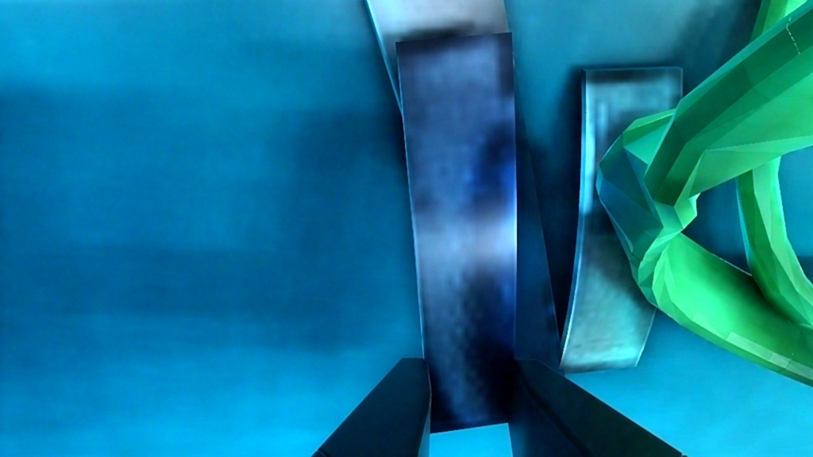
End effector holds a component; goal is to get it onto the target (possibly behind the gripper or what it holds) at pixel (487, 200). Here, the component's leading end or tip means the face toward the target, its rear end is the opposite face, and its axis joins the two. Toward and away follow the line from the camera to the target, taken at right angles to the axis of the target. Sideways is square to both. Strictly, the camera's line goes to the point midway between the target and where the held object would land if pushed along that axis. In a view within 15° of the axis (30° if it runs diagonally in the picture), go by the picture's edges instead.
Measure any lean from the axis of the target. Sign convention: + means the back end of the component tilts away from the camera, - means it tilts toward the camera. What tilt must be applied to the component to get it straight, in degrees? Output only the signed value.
+13.4

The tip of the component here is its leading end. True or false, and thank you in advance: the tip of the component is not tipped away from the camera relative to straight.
False

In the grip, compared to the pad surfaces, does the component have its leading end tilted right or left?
left

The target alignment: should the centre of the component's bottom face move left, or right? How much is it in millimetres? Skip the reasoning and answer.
right, 7.0 mm

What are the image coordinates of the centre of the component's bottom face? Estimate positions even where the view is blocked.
(462, 244)

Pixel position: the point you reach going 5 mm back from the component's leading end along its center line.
(469, 254)

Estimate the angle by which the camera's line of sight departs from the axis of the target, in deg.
31.5°

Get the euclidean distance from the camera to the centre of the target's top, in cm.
11.3 cm

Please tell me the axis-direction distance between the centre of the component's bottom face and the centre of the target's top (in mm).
9.6 mm

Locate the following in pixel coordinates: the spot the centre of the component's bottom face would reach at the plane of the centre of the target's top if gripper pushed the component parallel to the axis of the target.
(445, 217)
